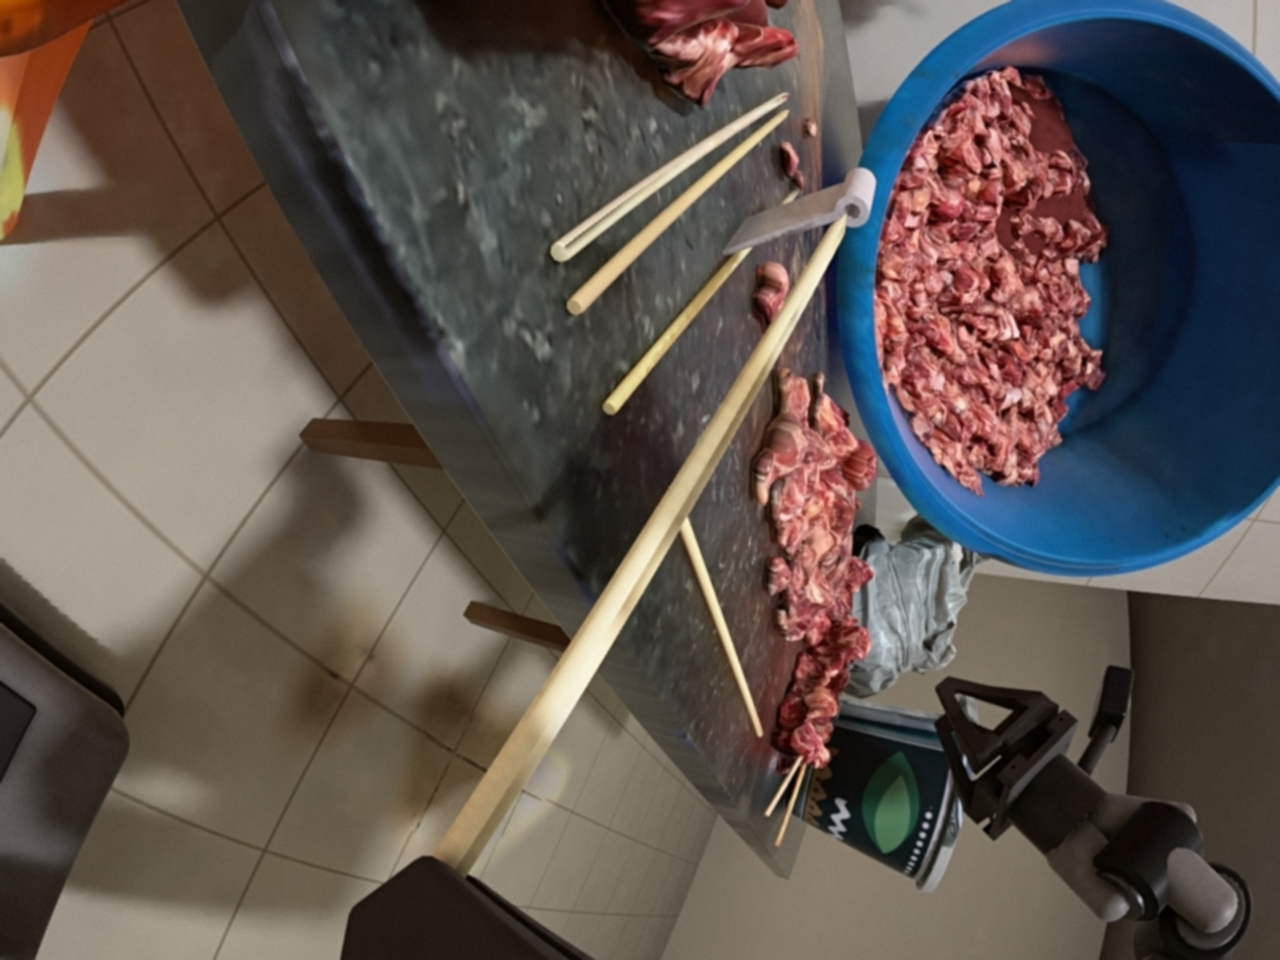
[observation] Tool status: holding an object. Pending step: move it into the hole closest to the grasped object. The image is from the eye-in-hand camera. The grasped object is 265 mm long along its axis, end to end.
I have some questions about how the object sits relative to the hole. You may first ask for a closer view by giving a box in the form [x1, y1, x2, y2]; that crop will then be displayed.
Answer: [790, 170, 890, 270]
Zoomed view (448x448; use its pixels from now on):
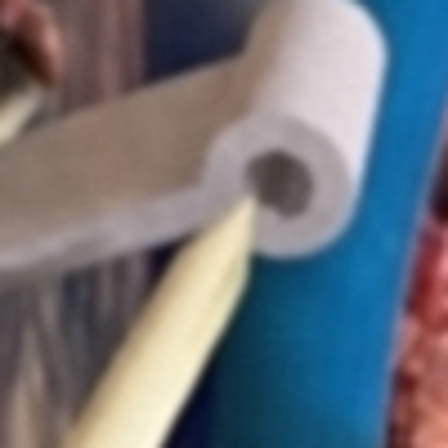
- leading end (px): [250, 201]
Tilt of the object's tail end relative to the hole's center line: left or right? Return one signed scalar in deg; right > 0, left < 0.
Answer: -4
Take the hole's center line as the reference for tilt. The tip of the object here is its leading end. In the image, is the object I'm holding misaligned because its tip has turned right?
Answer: Yes
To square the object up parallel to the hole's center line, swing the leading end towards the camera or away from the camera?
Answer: away
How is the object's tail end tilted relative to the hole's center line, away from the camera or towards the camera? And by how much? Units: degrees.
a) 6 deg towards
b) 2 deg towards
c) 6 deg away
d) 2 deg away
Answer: d
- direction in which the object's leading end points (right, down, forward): [0.46, -0.67, 0.58]
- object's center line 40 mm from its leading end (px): [128, 415]
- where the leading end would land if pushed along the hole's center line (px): [260, 170]
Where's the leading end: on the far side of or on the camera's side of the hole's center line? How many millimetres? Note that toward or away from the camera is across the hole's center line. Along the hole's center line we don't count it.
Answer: camera's side, 0.7 mm
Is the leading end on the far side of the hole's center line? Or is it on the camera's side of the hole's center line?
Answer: camera's side
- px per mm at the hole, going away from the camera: 12.1
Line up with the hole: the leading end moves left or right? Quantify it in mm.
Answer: right, 1.6 mm
